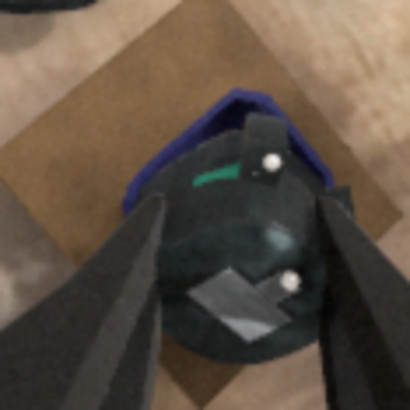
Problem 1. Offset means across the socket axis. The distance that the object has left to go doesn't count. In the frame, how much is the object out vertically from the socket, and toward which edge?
2.9 mm, toward the top edge

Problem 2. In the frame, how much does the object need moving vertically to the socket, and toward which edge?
2.9 mm, toward the bottom edge

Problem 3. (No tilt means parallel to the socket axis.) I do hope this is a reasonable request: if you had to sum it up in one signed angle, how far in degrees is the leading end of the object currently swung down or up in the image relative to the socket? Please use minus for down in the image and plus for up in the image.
+34°

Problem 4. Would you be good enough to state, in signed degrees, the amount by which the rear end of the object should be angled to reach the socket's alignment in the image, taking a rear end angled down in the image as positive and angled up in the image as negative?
-34°

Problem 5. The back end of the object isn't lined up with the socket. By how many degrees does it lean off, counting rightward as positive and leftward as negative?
-9°

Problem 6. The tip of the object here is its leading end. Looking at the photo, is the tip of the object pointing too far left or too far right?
It's pointing too far right.
